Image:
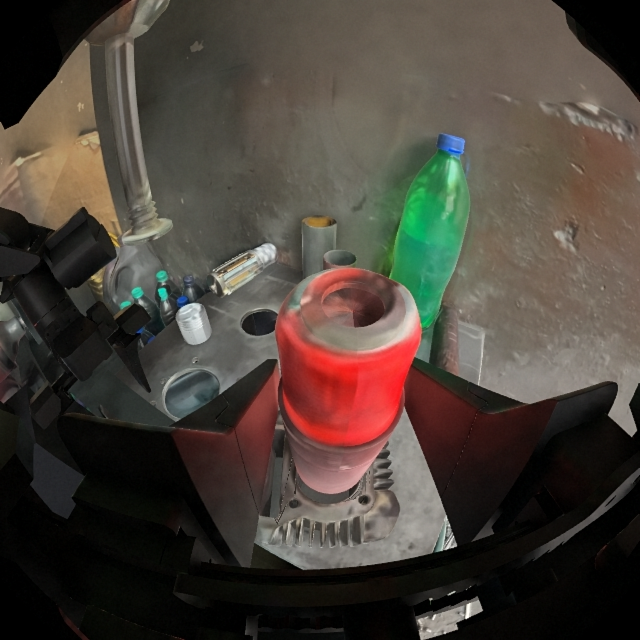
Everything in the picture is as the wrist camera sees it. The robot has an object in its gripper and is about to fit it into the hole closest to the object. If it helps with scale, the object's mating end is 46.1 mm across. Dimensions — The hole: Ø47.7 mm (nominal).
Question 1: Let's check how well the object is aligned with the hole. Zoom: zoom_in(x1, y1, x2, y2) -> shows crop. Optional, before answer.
zoom_in(150, 260, 470, 580)
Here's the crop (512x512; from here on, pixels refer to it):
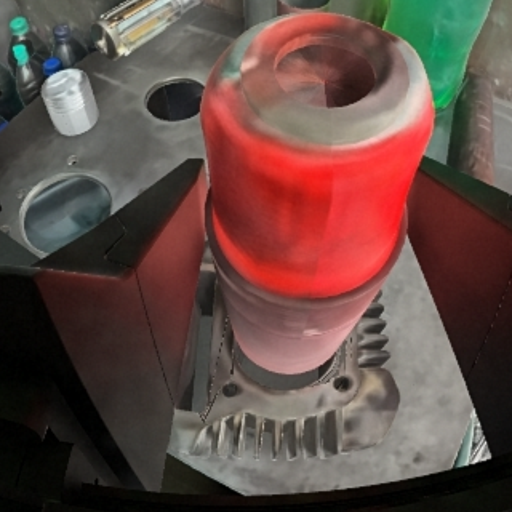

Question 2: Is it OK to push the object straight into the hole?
No. Swing the object's back end 4° farther from the camera, pivoting on its lower end. Then slide it straight in.
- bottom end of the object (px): (289, 320)
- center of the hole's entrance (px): (285, 342)
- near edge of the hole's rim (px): (276, 389)
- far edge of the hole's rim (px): (293, 297)
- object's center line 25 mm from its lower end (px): (292, 302)
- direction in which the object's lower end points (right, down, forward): [-0.01, 0.69, 0.72]
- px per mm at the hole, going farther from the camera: 1.9
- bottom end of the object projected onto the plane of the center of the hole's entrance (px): (285, 341)
